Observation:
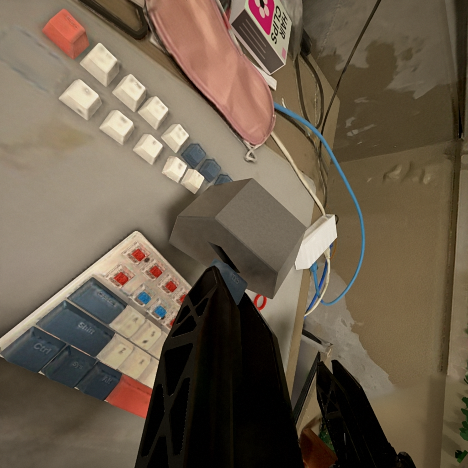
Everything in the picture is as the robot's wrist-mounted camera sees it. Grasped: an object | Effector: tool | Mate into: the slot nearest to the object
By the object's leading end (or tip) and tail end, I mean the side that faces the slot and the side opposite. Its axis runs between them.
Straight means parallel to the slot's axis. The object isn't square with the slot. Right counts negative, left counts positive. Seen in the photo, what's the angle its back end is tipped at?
-8.0°

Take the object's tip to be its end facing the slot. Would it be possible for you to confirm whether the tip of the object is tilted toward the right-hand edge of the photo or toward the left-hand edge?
It is tilted toward the left-hand edge.

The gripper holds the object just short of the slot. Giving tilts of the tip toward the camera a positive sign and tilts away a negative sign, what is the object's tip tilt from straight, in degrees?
+2.2°

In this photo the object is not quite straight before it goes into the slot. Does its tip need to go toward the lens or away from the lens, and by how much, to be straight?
Away from the lens, 2.2°

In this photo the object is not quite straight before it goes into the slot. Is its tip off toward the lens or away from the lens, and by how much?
Toward the lens, 2.2°

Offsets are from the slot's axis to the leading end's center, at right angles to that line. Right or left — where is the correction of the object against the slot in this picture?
Left

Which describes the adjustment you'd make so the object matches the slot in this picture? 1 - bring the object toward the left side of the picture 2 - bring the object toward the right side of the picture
1

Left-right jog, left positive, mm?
8.7 mm

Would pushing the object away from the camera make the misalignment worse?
No
